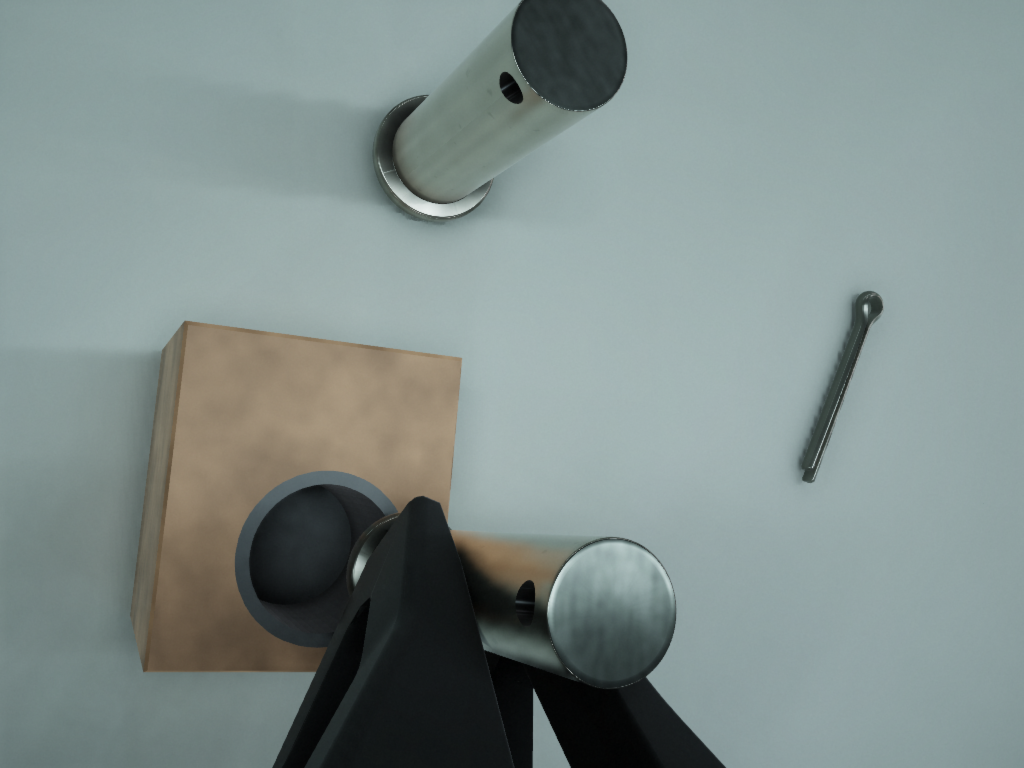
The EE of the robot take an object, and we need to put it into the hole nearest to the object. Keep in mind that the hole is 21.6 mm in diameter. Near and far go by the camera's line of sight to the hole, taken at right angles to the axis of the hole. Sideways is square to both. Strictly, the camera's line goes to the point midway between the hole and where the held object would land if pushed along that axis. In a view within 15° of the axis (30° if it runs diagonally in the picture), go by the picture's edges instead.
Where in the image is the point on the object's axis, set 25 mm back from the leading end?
(465, 584)
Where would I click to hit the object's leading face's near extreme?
(350, 549)
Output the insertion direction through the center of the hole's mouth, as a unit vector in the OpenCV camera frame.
[-0.40, 0.06, 0.92]
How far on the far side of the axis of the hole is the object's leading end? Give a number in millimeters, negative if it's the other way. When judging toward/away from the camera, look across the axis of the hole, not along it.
12
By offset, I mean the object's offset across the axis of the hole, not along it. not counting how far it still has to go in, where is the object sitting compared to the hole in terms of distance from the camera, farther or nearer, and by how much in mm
farther, 12 mm
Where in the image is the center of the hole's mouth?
(325, 558)
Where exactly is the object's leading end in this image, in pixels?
(405, 573)
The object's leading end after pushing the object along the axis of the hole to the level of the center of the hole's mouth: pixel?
(402, 572)
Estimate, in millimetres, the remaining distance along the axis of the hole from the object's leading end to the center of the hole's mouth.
Unclear when looking along the axis: probably 0 to 13 mm. A side view would settle it.
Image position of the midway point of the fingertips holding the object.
(458, 548)
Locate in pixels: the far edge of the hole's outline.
(389, 586)
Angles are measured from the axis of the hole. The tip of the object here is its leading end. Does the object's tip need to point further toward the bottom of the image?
No
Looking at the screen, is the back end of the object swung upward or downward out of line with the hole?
upward
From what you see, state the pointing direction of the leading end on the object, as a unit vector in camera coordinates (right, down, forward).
[-0.40, 0.12, 0.91]
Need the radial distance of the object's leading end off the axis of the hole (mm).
12
